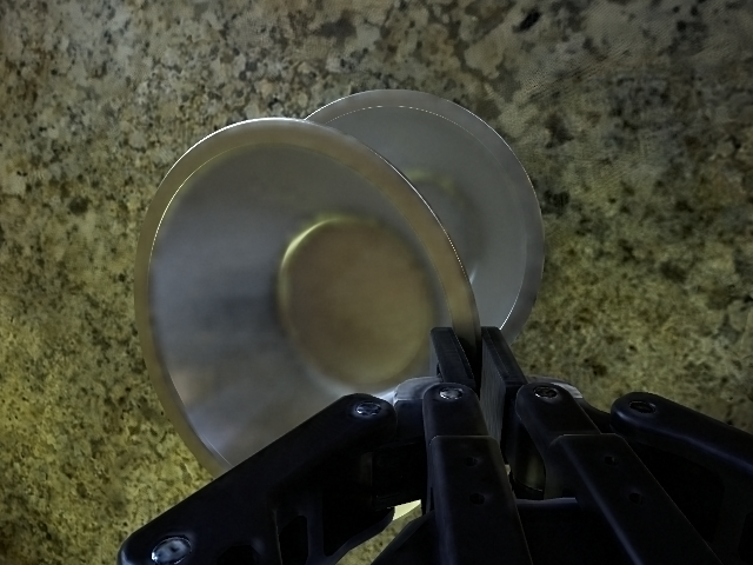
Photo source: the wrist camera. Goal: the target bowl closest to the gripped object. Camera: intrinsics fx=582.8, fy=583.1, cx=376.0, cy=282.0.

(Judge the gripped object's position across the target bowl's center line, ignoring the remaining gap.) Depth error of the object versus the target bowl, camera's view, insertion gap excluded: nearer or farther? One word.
farther
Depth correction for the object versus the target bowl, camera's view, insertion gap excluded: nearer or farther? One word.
nearer
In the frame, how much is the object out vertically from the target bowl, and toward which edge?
18 mm, toward the bottom edge
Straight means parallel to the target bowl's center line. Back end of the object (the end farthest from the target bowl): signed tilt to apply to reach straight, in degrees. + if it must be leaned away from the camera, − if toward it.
-13°
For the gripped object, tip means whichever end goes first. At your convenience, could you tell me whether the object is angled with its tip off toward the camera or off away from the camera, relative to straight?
Toward
